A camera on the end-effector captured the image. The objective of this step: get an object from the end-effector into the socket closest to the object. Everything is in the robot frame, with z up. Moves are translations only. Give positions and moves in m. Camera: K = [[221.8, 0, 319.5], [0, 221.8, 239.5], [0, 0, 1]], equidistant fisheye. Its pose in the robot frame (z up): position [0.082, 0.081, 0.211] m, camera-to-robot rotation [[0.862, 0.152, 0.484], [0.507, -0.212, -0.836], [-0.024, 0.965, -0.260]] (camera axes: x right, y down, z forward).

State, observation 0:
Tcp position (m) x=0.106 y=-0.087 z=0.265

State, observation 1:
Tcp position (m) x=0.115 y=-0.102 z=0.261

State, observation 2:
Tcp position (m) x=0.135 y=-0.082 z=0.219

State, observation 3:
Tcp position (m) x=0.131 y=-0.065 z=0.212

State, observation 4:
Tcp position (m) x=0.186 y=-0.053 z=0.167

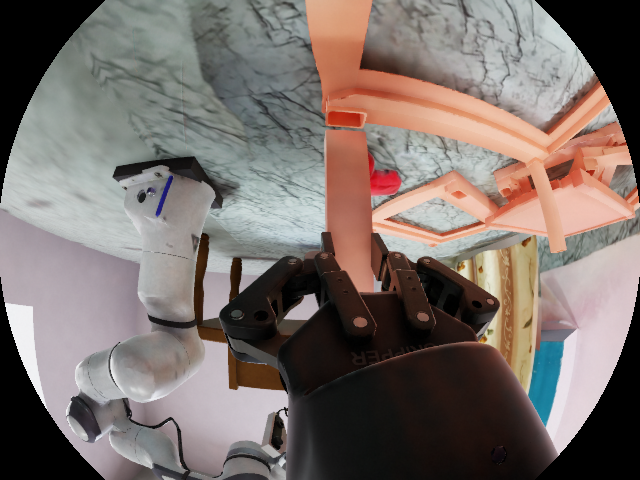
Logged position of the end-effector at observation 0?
x=0.106 y=-0.087 z=0.265
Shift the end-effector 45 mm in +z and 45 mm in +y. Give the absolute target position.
x=0.186 y=-0.008 z=0.212
